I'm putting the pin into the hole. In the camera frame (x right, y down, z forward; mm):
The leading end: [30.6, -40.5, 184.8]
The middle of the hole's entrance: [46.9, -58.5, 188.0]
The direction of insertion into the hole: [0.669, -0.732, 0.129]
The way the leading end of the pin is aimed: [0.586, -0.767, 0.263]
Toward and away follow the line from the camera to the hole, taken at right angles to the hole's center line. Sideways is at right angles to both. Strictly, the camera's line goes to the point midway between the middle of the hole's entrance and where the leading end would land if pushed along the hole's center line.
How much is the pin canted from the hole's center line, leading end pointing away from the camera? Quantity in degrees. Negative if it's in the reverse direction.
8
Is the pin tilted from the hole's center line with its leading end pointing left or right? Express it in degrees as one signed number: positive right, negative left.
-5
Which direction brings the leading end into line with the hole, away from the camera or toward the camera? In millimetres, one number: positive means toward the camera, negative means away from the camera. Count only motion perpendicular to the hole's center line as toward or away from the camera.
-0.1
